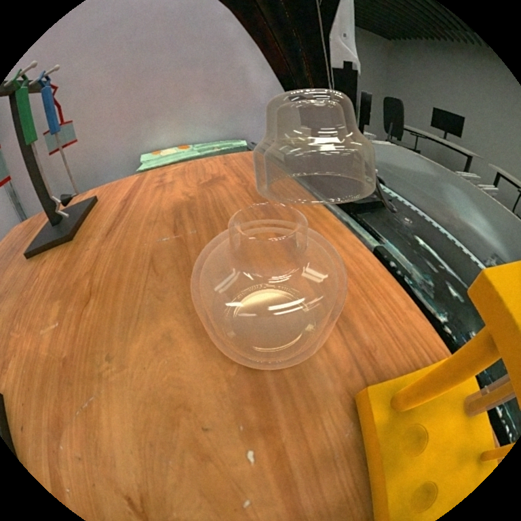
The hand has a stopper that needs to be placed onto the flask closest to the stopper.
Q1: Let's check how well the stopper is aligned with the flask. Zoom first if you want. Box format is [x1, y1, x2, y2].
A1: [180, 10, 470, 300]
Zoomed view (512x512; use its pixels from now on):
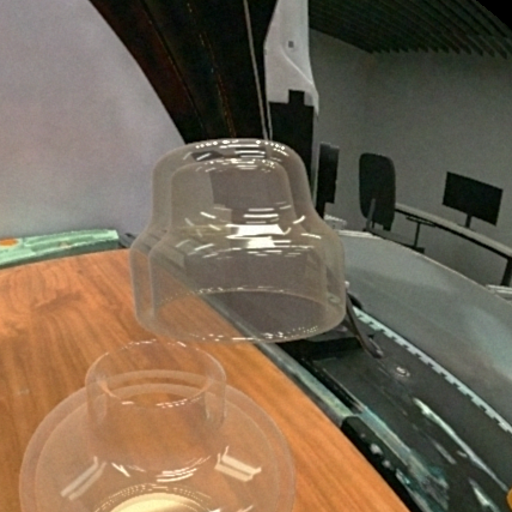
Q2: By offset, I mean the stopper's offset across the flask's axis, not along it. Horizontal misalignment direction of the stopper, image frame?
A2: right
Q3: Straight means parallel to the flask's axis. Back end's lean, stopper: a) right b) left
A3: b
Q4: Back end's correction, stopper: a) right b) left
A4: a
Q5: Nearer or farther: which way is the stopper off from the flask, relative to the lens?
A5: Nearer
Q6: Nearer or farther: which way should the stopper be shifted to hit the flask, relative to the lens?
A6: Farther
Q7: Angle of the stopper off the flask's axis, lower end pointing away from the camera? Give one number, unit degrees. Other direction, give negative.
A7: -8
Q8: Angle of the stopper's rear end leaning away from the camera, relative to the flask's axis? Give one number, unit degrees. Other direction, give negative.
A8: 8
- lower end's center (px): (240, 310)
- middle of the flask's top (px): (155, 368)
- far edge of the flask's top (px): (161, 337)
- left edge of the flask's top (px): (88, 366)
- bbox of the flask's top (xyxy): [88, 337, 223, 409]
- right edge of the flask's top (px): (224, 371)
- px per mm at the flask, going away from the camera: 2.5
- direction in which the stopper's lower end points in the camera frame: [0.14, 0.82, 0.55]
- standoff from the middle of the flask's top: 15.4 mm
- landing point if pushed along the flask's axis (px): (233, 379)
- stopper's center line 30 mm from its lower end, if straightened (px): (250, 147)
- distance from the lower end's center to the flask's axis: 16.8 mm
